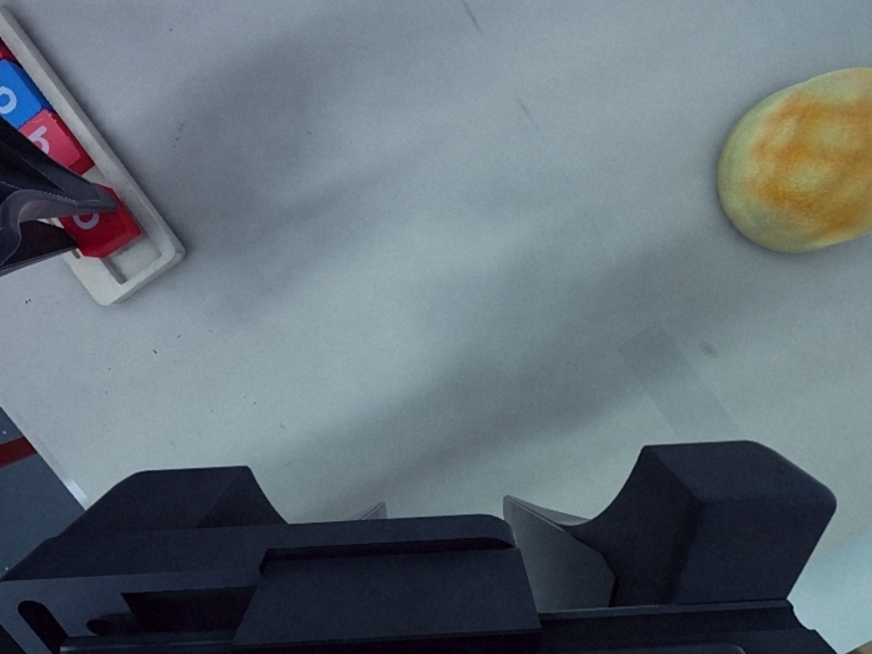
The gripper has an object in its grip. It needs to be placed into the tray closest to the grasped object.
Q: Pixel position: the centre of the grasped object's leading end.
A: (106, 223)
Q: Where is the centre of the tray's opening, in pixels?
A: (105, 222)
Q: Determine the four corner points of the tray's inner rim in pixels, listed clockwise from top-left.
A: (45, 188), (89, 155), (163, 254), (120, 286)
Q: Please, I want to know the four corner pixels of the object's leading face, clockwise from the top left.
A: (68, 213), (111, 185), (143, 233), (101, 260)
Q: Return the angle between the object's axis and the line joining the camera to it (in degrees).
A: 45.9
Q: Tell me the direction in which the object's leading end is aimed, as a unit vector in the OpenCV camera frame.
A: [0.00, -0.11, 0.99]
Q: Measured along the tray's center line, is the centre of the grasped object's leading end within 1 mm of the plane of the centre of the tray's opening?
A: Yes
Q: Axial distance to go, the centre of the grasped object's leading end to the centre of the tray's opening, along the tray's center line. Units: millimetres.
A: 0.6 mm
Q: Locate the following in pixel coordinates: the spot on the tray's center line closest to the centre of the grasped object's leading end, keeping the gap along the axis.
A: (104, 221)
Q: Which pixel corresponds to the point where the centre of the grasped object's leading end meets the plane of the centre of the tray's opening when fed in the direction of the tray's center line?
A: (107, 223)
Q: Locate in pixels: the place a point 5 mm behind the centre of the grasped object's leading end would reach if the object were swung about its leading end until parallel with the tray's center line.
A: (97, 221)
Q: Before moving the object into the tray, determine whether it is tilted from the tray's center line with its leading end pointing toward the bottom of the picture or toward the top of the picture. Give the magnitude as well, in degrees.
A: 0.1° up
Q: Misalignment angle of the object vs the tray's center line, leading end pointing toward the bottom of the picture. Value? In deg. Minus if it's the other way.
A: -0.1
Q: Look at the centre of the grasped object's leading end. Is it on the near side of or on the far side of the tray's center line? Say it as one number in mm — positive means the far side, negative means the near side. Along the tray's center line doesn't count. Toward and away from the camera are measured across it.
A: -1.3
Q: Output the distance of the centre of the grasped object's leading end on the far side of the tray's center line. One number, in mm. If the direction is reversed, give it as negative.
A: -1.3
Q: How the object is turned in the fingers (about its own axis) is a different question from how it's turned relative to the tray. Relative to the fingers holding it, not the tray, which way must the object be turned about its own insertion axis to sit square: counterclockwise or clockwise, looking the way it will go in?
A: Counterclockwise
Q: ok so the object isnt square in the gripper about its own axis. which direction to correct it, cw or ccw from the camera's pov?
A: ccw
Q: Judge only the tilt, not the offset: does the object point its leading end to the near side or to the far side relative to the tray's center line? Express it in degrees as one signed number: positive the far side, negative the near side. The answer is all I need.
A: 0.2
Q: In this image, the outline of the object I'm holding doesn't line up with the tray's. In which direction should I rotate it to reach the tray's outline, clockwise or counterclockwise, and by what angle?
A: Counterclockwise, 3.4°.
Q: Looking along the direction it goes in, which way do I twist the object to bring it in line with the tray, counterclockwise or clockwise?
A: Twist it 3.4° counterclockwise.
